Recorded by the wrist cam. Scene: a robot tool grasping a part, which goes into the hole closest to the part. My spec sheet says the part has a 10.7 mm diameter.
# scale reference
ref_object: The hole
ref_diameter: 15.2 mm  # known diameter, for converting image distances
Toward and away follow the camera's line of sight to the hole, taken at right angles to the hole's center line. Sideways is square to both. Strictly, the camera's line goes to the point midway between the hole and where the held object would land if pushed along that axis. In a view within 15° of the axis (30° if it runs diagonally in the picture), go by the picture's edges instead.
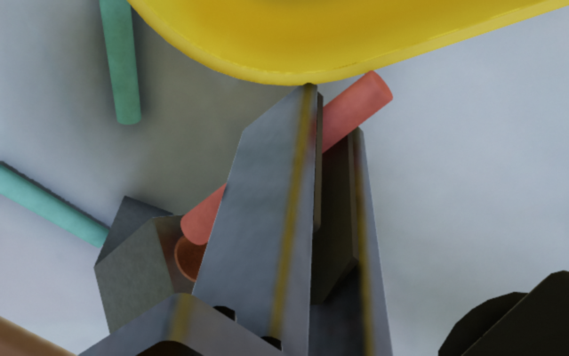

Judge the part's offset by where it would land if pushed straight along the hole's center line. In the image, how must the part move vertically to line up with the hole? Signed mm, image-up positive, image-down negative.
-8 mm

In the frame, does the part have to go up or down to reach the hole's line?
It has to go down in the frame.

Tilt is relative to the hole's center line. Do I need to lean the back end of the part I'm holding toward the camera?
Yes.

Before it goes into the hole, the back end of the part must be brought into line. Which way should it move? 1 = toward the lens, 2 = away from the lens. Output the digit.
1
